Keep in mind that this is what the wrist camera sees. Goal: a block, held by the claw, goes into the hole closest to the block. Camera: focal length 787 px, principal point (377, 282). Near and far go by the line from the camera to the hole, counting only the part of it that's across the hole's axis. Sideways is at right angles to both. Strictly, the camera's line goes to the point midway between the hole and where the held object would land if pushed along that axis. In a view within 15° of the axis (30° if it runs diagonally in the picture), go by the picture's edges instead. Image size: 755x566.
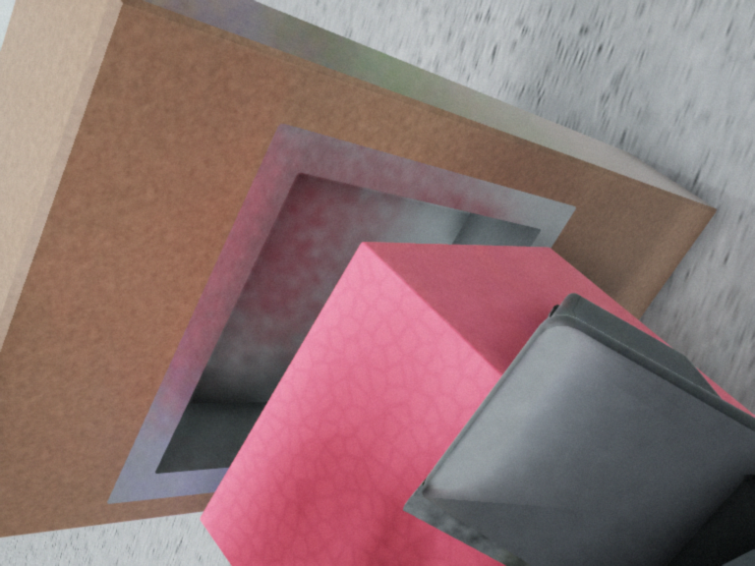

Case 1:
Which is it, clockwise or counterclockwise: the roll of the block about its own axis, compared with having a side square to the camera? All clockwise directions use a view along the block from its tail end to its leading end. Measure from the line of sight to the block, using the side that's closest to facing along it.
Counterclockwise
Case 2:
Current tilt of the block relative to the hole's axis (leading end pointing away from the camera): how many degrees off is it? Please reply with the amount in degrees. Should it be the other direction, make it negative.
-10.5
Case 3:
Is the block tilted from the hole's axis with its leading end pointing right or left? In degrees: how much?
Left, 3.1 deg
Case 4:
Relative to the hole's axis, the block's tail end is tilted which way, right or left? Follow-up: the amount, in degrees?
Right, 3.1 deg
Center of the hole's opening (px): (361, 343)
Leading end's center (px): (388, 371)
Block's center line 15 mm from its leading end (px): (442, 428)
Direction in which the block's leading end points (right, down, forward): [-0.63, -0.62, 0.47]
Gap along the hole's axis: 9 mm
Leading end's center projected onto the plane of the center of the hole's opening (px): (362, 340)
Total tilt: 11.0 deg
